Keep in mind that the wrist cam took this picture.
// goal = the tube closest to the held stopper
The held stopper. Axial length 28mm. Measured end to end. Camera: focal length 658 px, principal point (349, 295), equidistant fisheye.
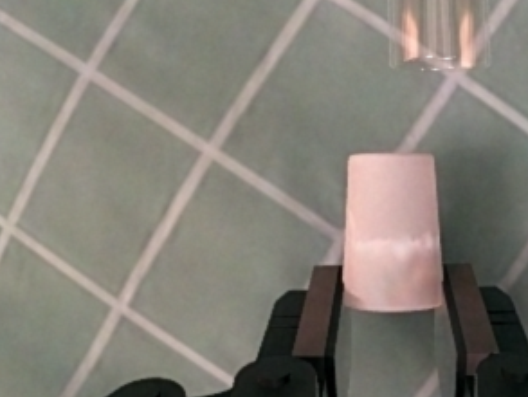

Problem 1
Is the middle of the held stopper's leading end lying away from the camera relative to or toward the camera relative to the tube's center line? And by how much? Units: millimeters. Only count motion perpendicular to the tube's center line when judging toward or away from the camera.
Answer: Unclear from this view: probably between 15.0 mm toward and 2.0 mm toward. A closer look or another angle would help.
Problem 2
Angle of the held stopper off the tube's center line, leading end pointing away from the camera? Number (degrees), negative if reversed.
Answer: 4
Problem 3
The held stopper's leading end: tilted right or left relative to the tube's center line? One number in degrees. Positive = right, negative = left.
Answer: 0
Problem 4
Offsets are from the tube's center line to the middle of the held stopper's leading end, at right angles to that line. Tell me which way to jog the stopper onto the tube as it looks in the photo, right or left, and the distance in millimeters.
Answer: Right, 9.8 millimeters
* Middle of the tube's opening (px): (440, 66)
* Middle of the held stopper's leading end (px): (391, 154)
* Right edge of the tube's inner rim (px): (486, 66)
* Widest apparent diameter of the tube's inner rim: 92 px
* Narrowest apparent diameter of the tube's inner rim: 10 px
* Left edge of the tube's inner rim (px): (394, 67)
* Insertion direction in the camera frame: [-0.03, -0.97, -0.23]
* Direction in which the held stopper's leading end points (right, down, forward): [-0.02, -0.99, -0.17]
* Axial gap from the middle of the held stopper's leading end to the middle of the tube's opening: 17.3 mm
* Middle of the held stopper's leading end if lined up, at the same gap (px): (442, 153)
